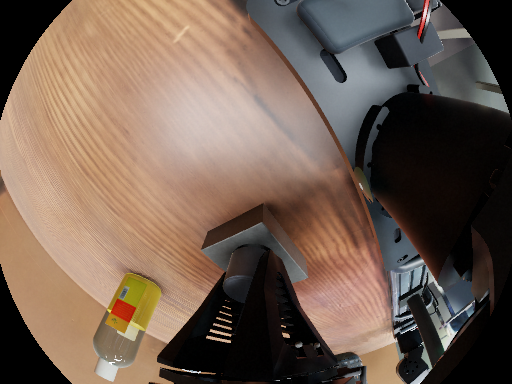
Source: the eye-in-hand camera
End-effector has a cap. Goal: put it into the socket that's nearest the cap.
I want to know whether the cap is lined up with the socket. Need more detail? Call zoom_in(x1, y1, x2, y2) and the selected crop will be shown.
zoom_in(200, 210, 300, 310)
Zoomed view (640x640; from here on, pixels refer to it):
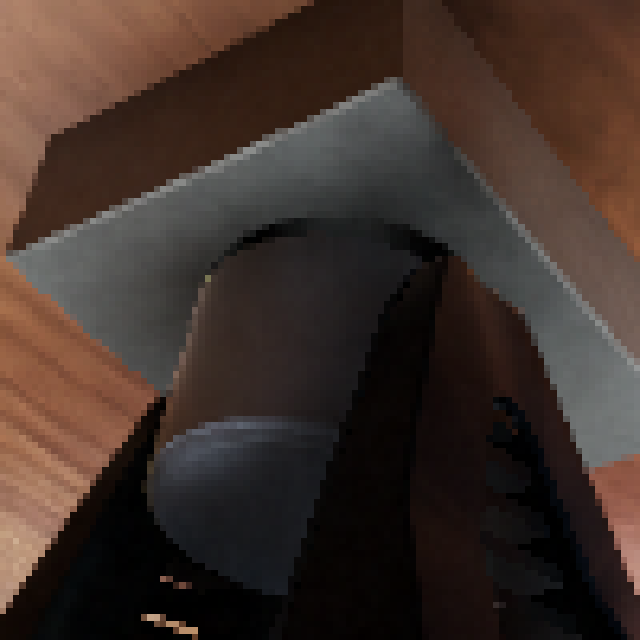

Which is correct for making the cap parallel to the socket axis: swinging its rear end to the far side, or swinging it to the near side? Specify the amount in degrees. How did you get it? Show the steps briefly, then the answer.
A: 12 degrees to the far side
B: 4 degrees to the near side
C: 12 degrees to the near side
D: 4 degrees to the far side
Leading end at (337, 338)
20 mm back along its center line: (310, 479)
If it were straight, that would be at (323, 487)
The difference has a component of 6.5 px to the near side
At about 5.01 px/mm, that's 6.5 / 5.01 = 1.3 mm
Its rear end leans asin(1.3 / 20) = 4° that way, so its leading end points to the far side
Answer: D

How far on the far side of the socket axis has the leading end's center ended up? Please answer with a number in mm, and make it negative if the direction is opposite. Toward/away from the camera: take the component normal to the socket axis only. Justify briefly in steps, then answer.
Leading end at (337, 338), socket at (344, 312)
Gap along the axis ≈ 5.7 mm
Pushed straight in, it lands at (340, 300)
Its miss has a component of 11.0 px to the near side
Scale that way ≈ 5.46 px/mm
Offset = 11.0 / 5.46 = 2.0 mm
Answer: -2.0

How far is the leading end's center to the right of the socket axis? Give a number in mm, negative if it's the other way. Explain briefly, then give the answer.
Leading end at (337, 338), socket at (344, 312)
Gap along the axis ≈ 5.7 mm
Pushed straight in, it lands at (340, 300)
Its miss has a component of 5.1 px left
Scale that way ≈ 8.65 px/mm
Offset = 5.1 / 8.65 = 0.6 mm
Answer: -0.6

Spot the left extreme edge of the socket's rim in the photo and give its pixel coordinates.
(204, 298)

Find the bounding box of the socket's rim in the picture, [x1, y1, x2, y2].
[204, 214, 486, 393]

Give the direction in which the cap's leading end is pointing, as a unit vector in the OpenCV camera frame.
[0.12, -0.42, 0.90]

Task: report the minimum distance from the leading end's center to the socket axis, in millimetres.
2.1 mm
